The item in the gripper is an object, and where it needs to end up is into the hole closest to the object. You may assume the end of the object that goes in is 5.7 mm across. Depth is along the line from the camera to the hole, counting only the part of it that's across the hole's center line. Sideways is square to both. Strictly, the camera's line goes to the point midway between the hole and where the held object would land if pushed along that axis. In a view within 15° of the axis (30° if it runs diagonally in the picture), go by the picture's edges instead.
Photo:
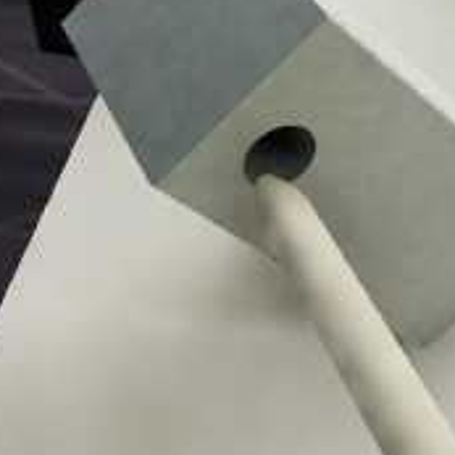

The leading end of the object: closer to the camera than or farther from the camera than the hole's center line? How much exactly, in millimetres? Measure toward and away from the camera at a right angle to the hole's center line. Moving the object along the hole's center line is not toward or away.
Farther, 1.2 mm

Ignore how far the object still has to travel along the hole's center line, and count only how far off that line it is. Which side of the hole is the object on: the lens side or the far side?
the far side

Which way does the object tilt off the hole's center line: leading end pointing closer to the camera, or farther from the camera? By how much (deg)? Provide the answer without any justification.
Farther, 8 degrees

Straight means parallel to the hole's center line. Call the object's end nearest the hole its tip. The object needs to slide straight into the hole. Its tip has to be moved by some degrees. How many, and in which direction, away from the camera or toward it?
8 degrees, toward the camera.

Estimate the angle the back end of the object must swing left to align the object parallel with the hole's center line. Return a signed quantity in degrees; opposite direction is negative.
-3

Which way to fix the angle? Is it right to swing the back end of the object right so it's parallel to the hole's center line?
Yes

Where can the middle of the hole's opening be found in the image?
(279, 157)

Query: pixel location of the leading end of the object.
(265, 182)

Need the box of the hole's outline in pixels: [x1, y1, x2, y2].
[242, 125, 316, 188]

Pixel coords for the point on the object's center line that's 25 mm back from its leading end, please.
(363, 350)

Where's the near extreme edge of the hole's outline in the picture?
(263, 134)

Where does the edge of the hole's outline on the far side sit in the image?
(294, 179)

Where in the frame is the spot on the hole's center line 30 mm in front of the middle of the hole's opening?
(440, 379)

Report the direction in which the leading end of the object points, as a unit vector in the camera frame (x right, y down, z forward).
[-0.15, -0.46, 0.87]

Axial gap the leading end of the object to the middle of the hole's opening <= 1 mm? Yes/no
Yes

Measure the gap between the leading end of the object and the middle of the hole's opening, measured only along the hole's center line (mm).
0.7 mm

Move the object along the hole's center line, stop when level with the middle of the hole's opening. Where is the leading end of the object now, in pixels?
(262, 178)
